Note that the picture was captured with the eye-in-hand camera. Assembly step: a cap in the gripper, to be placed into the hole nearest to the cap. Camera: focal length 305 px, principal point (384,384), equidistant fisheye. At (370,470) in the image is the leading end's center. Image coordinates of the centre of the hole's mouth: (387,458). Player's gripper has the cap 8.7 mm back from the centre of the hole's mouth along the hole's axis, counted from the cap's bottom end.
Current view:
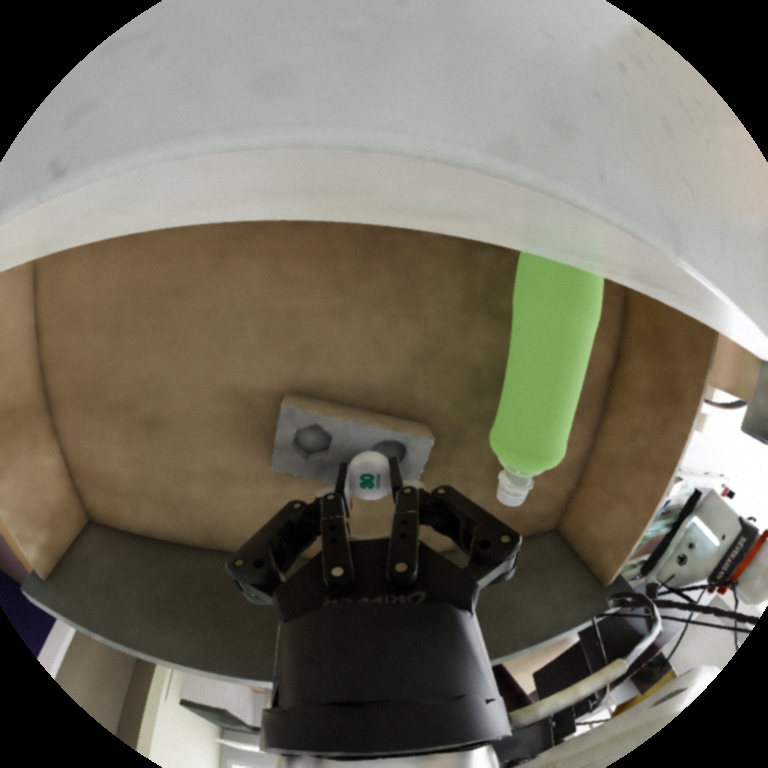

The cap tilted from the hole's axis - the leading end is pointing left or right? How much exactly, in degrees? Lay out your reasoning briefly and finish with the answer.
Leading end at (370,470)
10 mm back along its center line: (370,477)
If it were straight, that would be at (371,478)
The difference has a component of 0.9 px left
At about 1.49 px/mm, that's 0.9 / 1.49 = 0.6 mm
Its rear end leans asin(0.6 / 10) = 3° that way, so its leading end points right
So: 3° right
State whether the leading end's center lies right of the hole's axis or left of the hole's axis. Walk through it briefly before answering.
Leading end at (370,470), hole at (387,458)
Gap along the axis ≈ 8.7 mm
Pushed straight in, it lands at (368,464)
Its miss has a component of 19.4 px left
Scale that way ≈ 1.39 px/mm
Offset = 19.4 / 1.39 = 14.0 mm
So: Left
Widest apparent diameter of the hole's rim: 43 px
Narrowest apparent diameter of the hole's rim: 36 px
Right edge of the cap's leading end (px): (391,466)
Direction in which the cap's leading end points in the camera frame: [-0.06, -0.18, 0.98]
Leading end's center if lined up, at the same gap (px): (389,464)
